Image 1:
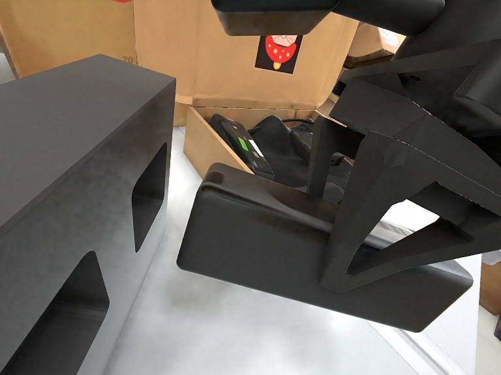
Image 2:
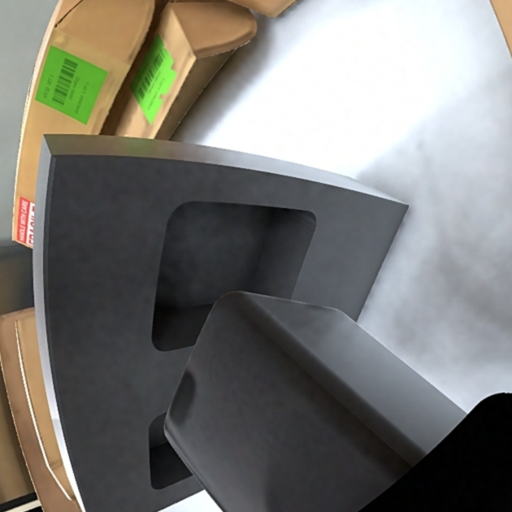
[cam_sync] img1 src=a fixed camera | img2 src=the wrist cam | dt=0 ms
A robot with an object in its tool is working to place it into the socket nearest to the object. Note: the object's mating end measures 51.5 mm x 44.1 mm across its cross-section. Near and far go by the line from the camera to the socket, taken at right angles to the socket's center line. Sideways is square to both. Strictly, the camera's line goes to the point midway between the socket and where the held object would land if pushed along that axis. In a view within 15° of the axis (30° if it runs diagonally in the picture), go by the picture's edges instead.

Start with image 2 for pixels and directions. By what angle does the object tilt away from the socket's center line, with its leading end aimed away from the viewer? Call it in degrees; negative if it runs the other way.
-4
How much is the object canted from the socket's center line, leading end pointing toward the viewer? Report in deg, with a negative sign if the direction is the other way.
+4
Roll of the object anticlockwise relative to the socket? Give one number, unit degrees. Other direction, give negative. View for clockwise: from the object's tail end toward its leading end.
-15
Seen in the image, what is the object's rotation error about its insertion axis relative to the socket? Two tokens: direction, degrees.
clockwise 15
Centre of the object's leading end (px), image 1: (193, 210)
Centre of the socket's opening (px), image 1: (151, 197)
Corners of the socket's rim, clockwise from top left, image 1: (167, 137), (163, 200), (135, 256), (130, 190)
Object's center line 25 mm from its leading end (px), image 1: (236, 223)
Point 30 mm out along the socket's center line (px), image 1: (201, 208)
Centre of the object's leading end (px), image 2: (250, 361)
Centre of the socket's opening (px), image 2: (237, 277)
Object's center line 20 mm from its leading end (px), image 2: (297, 408)
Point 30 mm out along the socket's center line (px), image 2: (293, 326)
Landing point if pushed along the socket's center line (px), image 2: (204, 311)
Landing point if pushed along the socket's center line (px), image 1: (143, 198)
